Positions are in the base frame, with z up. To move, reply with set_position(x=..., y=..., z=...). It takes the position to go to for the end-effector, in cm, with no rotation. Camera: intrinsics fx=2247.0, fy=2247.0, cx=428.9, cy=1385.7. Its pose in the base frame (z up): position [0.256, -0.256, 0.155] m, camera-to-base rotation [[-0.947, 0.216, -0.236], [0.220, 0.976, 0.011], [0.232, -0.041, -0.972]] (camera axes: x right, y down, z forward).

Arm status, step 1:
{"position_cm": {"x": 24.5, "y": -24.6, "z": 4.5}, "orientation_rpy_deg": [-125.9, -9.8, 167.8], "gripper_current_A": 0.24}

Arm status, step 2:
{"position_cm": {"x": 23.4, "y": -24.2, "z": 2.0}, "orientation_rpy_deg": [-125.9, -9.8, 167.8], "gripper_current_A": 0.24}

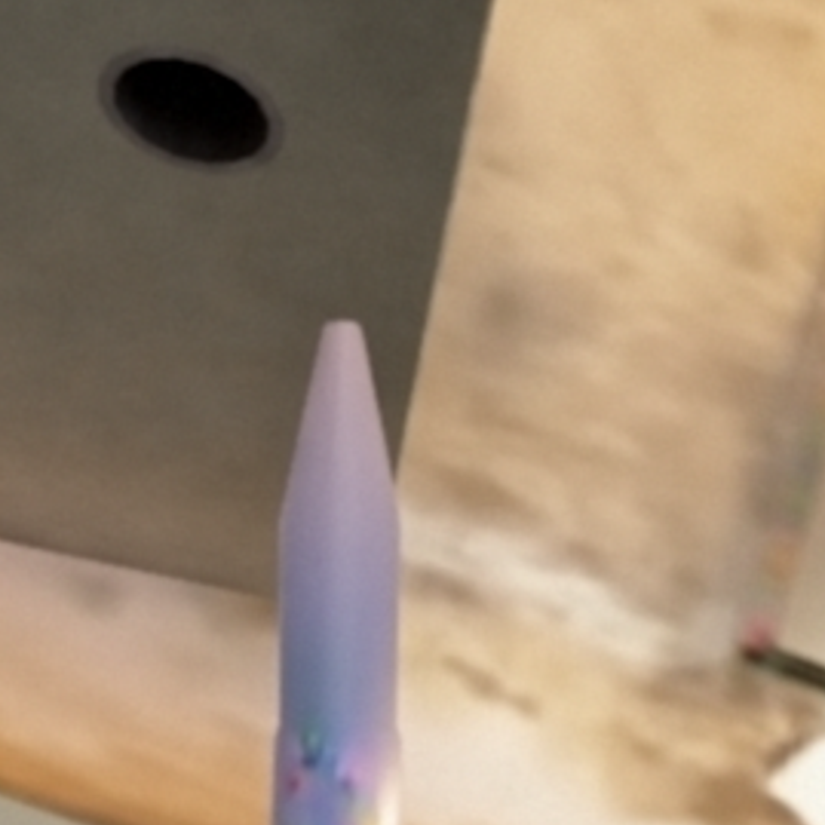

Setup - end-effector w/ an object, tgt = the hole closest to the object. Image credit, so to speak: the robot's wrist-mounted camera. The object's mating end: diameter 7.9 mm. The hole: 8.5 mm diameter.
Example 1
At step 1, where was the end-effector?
{"x": 24.5, "y": -24.6, "z": 4.5}

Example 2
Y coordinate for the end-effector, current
-24.2 cm

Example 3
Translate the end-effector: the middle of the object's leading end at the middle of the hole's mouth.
set_position(x=24.0, y=-25.4, z=2.1)
